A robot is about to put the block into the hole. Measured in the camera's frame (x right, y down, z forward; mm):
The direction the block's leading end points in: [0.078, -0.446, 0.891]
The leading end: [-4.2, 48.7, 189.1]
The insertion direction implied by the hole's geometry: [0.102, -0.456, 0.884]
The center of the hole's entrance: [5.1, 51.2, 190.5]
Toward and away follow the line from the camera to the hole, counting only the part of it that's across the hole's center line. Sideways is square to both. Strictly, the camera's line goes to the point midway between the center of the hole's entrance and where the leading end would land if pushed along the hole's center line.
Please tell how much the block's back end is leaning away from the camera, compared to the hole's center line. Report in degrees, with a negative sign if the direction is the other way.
-1
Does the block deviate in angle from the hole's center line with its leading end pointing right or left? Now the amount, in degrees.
1° left
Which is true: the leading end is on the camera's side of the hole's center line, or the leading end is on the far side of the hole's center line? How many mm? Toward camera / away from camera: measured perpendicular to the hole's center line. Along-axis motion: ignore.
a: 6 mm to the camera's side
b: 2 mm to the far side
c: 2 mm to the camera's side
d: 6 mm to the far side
c
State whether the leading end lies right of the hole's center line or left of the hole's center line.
Left
